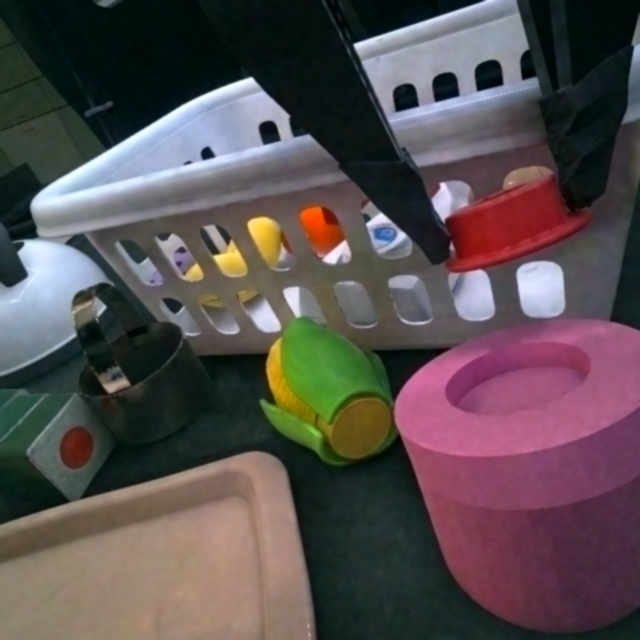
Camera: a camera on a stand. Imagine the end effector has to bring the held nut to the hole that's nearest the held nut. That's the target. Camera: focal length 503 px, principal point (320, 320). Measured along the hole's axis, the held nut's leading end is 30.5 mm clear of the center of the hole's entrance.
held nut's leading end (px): (515, 245)
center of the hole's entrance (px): (513, 375)
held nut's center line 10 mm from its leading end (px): (501, 207)
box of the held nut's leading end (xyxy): [446, 217, 593, 274]
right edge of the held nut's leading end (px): (591, 218)
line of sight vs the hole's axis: 63.1 deg
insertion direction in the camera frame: [0.38, 0.89, 0.24]
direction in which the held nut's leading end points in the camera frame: [0.39, 0.91, 0.16]
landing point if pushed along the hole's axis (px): (549, 355)
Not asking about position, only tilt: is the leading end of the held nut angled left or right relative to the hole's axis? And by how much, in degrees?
right, 2.1 deg
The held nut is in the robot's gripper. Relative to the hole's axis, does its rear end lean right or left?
left
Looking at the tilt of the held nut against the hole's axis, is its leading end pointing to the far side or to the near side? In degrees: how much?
near side, 4.4 deg
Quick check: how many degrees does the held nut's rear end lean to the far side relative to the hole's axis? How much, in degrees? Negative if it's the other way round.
4.4
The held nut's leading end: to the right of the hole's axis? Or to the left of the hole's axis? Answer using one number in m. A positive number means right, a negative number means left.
0.0095
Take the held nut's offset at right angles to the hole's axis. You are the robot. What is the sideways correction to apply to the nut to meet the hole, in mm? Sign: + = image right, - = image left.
-9.5 mm
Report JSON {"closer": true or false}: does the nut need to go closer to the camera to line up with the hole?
{"closer": true}
